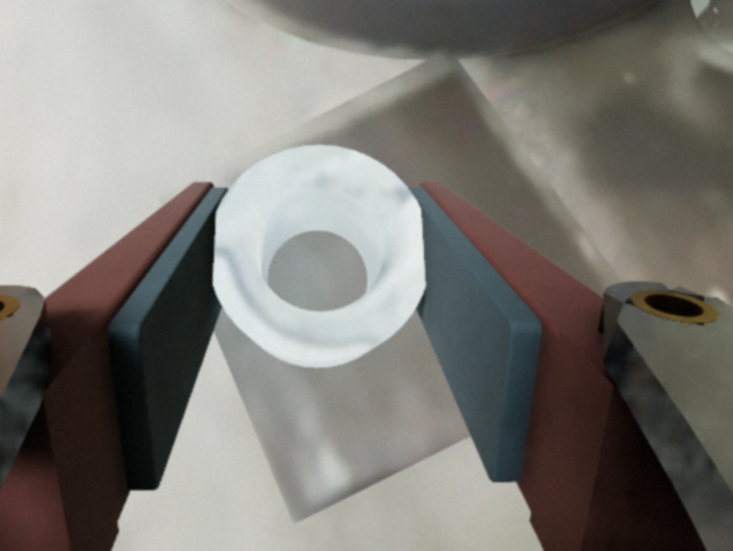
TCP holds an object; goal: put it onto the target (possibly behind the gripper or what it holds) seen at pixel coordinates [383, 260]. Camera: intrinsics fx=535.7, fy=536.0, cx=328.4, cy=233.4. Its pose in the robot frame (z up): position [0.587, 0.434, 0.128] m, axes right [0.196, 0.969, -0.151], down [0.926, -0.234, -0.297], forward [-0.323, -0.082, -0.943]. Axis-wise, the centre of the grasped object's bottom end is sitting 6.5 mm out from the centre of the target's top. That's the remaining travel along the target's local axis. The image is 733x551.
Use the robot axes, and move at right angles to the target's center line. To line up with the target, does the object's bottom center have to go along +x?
No
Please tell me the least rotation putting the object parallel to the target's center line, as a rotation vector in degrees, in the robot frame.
[10, -4, 0]
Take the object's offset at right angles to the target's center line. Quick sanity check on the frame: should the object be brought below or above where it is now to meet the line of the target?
Above
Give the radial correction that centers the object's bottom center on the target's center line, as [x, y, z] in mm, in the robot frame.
[-2.4, 14.9, 0.0]
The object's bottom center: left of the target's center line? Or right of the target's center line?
Left
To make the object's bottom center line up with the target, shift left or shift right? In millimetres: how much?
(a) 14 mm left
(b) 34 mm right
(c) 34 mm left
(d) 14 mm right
d
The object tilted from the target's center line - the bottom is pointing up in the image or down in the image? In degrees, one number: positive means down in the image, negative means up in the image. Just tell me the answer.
-1
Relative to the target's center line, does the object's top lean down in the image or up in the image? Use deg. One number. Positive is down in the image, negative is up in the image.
1
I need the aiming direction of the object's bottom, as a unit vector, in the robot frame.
[-0.06, -0.18, -0.98]
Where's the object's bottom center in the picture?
(317, 278)
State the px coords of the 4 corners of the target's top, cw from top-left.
(157, 196), (458, 43), (665, 339), (288, 531)
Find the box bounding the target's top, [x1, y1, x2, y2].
[157, 43, 665, 531]
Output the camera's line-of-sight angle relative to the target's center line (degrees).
15°
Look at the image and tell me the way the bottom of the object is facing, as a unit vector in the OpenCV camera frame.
[-0.04, 0.28, 0.96]
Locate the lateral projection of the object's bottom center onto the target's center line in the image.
(381, 252)
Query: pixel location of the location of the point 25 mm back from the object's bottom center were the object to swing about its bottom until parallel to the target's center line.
(293, 247)
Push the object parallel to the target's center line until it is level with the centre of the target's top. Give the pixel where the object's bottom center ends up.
(322, 284)
